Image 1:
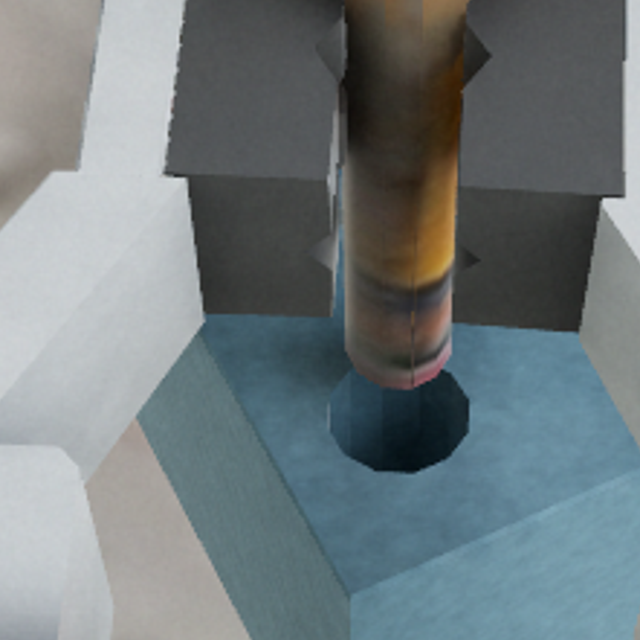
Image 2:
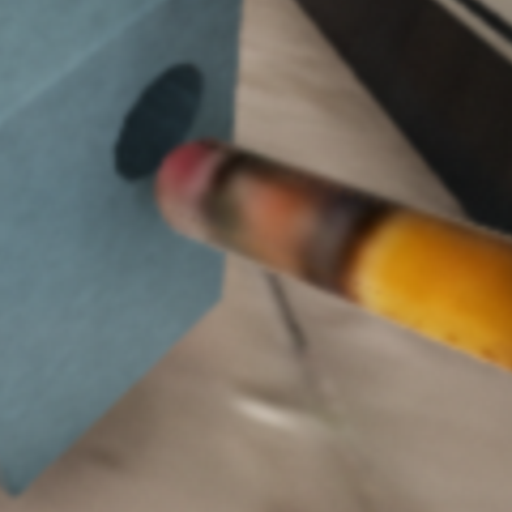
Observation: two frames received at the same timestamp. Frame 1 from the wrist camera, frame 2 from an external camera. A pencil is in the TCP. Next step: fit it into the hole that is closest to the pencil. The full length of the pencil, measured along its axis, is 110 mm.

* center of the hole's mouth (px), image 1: (398, 413)
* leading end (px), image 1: (398, 350)
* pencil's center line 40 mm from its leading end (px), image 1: (404, 80)
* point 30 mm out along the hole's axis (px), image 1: (401, 149)
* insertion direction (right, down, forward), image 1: [-0.01, 0.74, 0.67]
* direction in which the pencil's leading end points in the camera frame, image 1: [-0.02, 0.57, 0.82]
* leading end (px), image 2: (176, 178)
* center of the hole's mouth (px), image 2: (160, 123)
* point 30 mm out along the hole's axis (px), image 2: (500, 334)
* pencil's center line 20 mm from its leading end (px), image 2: (406, 264)
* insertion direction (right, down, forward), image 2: [-0.68, -0.49, 0.55]
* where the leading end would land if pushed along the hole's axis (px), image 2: (147, 159)
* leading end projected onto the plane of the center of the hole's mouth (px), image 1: (398, 375)
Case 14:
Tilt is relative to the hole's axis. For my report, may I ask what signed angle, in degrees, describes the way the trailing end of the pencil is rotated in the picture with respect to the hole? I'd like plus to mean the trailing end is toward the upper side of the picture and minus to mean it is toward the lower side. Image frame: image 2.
+11°
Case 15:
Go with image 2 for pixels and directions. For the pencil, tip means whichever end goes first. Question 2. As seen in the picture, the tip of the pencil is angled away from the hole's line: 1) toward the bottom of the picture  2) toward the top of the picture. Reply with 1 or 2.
1
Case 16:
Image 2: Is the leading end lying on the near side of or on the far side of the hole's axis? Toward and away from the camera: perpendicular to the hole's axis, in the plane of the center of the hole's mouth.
far side
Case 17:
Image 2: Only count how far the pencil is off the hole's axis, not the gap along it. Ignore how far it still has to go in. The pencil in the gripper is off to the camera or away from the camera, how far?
Away from the camera, 1.8 mm.
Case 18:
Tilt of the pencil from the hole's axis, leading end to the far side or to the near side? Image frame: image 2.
far side
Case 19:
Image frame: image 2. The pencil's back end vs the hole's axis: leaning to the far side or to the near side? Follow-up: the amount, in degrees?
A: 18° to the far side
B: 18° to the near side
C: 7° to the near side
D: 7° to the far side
C
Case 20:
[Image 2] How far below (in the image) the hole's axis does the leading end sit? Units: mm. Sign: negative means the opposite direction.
3.1
